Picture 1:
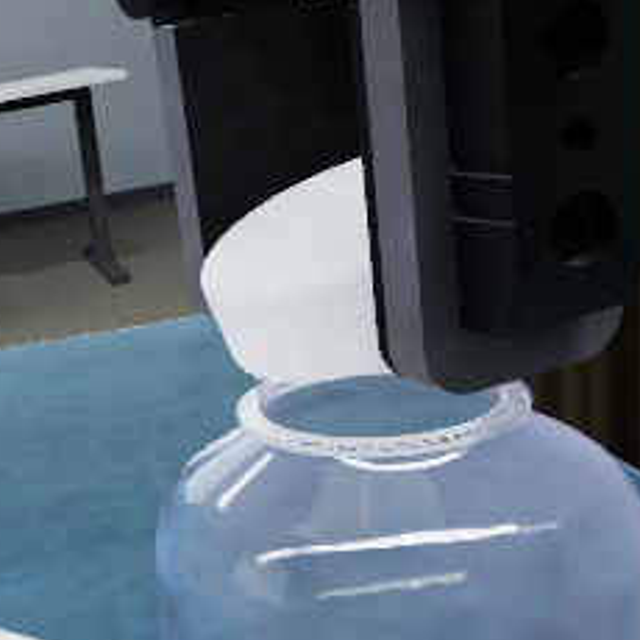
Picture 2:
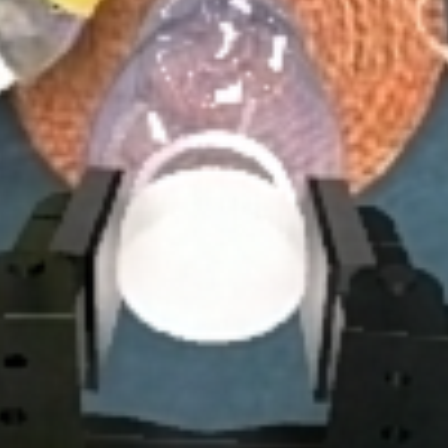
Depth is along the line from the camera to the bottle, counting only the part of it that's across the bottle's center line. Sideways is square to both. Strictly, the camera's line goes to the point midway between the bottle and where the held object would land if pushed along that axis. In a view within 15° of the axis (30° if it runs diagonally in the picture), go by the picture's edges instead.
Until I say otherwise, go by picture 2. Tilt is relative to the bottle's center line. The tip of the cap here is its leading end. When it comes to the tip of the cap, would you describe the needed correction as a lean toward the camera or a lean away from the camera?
Away
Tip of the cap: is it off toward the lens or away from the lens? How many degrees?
Toward the lens, 21°
